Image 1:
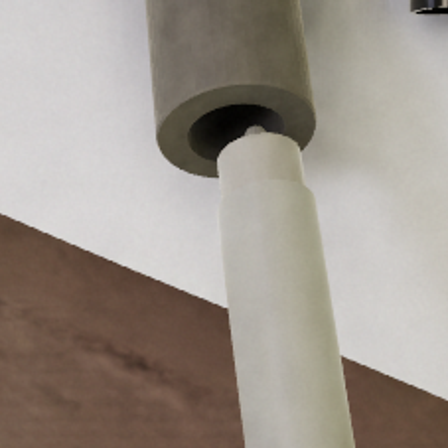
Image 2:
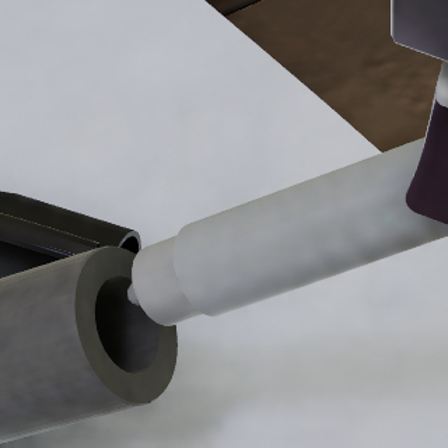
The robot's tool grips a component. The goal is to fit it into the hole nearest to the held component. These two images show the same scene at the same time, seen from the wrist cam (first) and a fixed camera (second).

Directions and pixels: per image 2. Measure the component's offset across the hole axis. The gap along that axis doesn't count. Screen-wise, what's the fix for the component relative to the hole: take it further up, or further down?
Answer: Take it further down on the screen.
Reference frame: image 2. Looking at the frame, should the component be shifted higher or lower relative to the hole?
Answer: Lower
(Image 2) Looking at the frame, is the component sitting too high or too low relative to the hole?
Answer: Too high
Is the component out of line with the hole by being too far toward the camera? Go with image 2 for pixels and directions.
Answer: No
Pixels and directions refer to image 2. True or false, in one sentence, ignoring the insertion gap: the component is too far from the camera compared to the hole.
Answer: True, it is too far from the camera.
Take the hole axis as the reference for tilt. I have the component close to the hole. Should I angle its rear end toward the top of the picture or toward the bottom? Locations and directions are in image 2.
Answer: Bottom
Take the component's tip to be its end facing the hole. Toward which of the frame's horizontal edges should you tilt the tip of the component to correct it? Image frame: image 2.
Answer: Toward the top edge
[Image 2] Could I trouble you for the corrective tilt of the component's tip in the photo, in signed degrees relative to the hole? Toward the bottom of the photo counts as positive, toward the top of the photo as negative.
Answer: -2°
